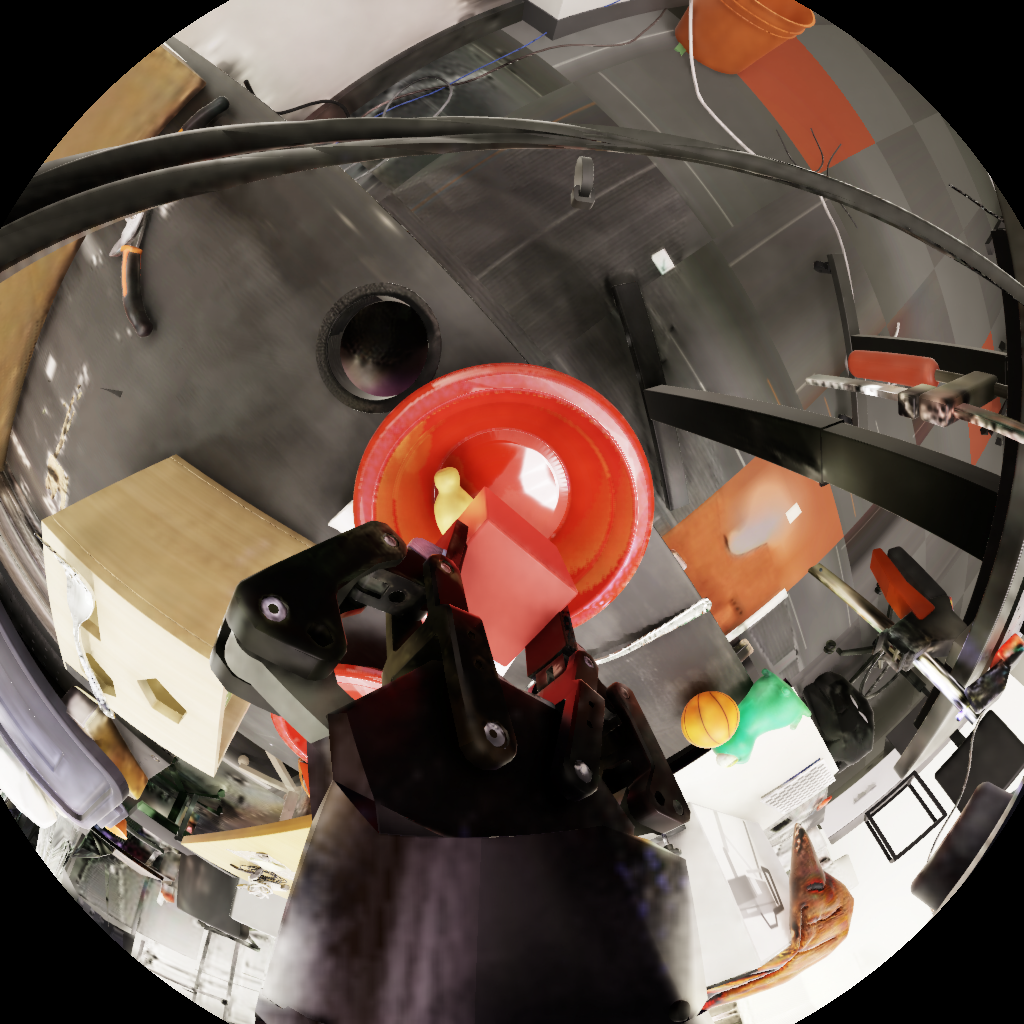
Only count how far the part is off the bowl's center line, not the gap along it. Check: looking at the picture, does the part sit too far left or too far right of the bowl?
Too far left
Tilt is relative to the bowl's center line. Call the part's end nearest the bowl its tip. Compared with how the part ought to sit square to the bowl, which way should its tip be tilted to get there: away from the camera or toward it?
Toward it
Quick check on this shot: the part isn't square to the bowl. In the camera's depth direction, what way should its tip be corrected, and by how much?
Toward the camera, 3°
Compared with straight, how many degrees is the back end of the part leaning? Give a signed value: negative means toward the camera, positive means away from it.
-3°
